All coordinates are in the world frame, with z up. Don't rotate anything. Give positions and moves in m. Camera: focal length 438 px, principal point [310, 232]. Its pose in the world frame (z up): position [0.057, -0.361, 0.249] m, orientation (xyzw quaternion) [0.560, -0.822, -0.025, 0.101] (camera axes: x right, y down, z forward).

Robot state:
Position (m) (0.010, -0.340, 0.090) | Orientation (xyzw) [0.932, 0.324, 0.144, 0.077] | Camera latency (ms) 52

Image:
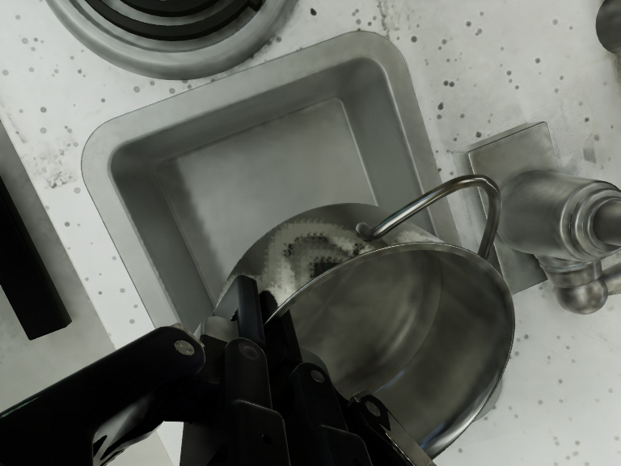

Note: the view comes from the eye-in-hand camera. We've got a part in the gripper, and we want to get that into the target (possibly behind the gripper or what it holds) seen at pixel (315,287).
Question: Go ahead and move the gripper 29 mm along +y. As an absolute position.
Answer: (0.010, -0.311, 0.090)
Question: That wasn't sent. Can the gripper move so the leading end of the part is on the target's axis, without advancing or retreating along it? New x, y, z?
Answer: (0.010, -0.340, 0.090)
